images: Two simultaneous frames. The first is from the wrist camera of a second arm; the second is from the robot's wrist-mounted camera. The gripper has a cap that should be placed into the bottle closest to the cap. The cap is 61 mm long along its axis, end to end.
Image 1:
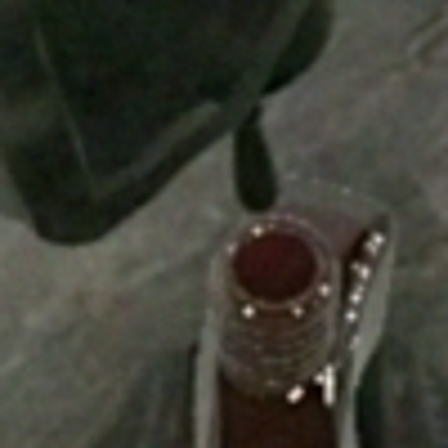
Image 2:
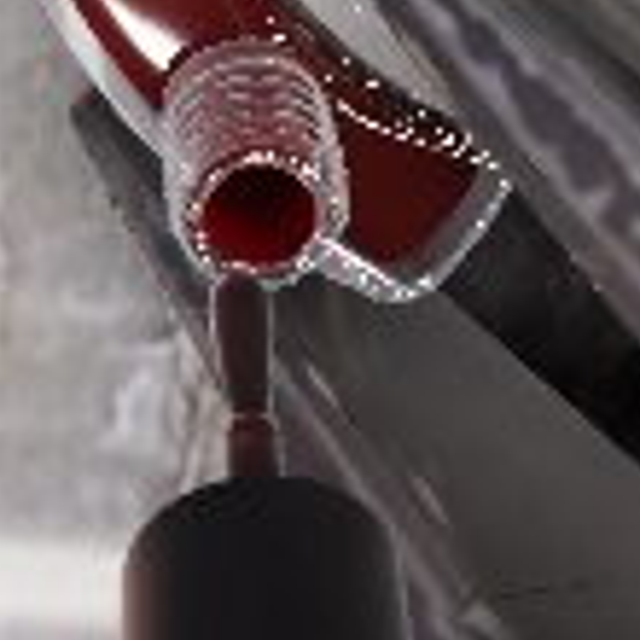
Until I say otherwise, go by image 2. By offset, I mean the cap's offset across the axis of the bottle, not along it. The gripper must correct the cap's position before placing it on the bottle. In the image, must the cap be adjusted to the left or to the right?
To the right

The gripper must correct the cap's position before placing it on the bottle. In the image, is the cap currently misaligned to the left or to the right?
To the left

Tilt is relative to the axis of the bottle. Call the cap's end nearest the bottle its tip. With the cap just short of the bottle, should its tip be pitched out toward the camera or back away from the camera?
Back away from the camera
